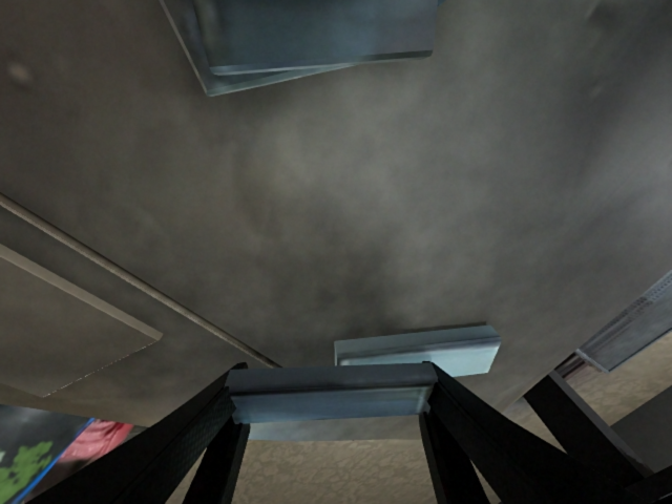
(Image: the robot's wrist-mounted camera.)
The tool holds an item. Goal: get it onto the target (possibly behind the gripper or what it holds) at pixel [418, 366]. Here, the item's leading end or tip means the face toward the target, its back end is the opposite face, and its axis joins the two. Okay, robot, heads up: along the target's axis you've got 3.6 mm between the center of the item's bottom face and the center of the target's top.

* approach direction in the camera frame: [-0.13, -0.49, 0.86]
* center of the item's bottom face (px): (332, 384)

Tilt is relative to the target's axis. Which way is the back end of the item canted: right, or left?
It's canted left.

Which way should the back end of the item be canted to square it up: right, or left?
It should be canted right.

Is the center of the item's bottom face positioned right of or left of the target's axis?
left
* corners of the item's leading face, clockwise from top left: (230, 369), (430, 361), (421, 396), (240, 405)

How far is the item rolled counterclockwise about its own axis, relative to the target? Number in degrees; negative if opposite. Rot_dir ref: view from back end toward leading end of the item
-1
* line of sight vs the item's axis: 56 degrees
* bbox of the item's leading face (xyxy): [230, 361, 430, 405]

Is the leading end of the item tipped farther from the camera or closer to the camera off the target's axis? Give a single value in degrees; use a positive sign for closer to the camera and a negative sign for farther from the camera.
-2

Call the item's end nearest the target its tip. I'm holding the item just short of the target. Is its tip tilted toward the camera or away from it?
Away from the camera.

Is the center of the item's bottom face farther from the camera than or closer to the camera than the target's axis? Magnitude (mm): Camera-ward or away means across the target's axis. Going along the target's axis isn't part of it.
closer, 9.2 mm
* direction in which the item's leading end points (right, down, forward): [-0.05, -0.48, 0.87]
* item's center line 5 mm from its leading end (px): (332, 398)
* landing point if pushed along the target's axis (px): (331, 374)
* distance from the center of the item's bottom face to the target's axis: 31.3 mm
